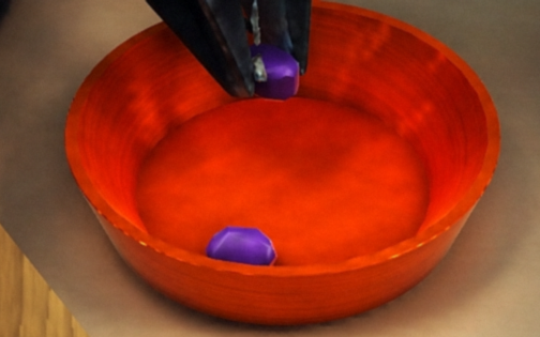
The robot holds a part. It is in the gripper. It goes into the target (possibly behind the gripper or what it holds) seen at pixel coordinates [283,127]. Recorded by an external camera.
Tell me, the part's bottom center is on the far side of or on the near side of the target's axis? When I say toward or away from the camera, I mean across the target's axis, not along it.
far side
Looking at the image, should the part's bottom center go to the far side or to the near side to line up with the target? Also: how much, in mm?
near side, 5.8 mm
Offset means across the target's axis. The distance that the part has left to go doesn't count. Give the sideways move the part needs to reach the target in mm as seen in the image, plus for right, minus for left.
+3.3 mm
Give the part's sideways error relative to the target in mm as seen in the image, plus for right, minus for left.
-3.3 mm
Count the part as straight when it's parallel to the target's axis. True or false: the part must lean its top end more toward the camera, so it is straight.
True
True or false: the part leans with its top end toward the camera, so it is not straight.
False
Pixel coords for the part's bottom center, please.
[267, 89]
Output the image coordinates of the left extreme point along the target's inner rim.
[78, 127]
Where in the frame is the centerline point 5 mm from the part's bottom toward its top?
[268, 70]
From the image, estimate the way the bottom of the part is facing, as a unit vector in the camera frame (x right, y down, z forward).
[-0.04, 0.80, 0.60]
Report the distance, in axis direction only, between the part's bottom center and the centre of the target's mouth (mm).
6.1 mm
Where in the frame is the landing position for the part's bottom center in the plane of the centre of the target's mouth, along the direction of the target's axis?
[267, 110]
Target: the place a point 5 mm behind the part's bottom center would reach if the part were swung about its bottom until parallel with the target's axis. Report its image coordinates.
[267, 71]
